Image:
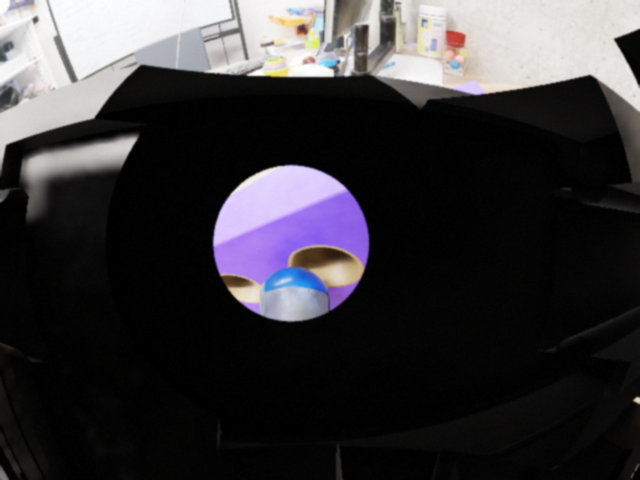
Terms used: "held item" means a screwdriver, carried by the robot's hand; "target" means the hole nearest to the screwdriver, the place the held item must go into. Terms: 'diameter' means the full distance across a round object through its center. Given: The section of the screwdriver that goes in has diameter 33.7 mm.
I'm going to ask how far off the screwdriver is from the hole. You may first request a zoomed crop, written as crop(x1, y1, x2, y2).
crop(190, 130, 400, 340)
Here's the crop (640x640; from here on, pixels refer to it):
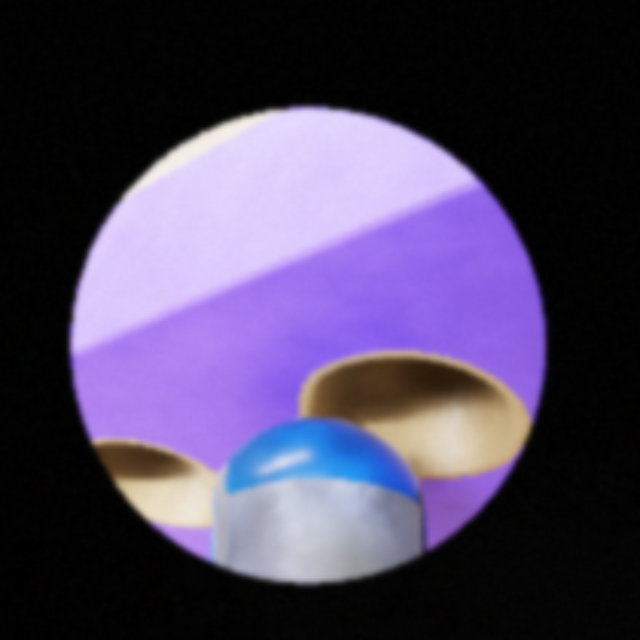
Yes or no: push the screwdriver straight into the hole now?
No. Tilt the screwdriver's tail end 11° to the left, pivoting on its leading end. Move the screwdriver 15 mm to the right and 4 mm toward the viewer. Then guide it straight in.
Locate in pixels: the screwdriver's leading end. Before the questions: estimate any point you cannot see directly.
(316, 434)
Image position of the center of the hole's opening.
(413, 421)
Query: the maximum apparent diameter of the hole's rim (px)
214 px
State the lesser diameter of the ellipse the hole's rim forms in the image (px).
116 px
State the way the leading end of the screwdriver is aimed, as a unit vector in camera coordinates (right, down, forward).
[-0.05, -0.82, 0.57]
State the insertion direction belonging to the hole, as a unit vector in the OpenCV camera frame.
[0.13, -0.78, 0.61]
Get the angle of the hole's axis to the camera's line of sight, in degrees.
58°
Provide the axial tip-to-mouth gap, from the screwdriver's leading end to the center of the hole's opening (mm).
3 mm
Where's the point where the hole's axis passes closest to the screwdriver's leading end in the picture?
(410, 437)
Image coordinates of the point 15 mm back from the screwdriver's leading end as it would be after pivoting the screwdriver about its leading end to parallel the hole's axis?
(299, 515)
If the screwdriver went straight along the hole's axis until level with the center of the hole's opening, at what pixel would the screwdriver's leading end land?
(319, 419)
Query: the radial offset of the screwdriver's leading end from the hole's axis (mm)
16 mm
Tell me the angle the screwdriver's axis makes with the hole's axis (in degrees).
11°
